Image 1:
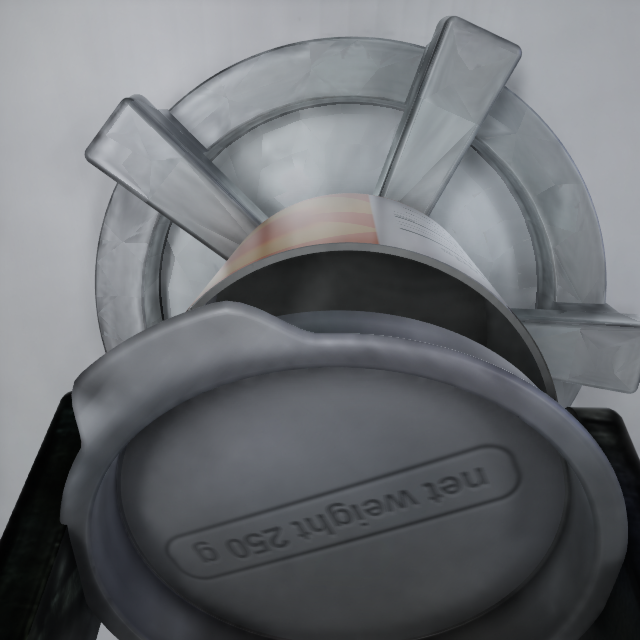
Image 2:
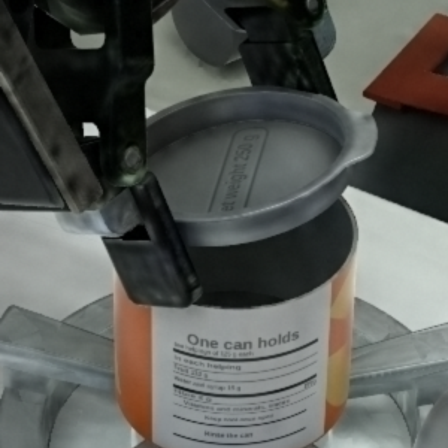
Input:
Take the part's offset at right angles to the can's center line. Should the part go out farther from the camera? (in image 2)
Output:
No

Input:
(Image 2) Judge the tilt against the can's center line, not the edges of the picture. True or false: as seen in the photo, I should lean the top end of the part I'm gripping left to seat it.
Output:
False

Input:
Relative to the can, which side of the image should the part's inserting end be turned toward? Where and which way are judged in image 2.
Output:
Left

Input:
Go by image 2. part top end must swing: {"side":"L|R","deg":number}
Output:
{"side":"R","deg":11}

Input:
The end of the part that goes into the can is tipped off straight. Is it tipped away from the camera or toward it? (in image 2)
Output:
toward

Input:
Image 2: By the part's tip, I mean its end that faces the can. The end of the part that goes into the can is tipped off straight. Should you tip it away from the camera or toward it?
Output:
away

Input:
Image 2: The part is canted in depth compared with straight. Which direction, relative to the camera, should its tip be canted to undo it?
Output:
Away from the camera
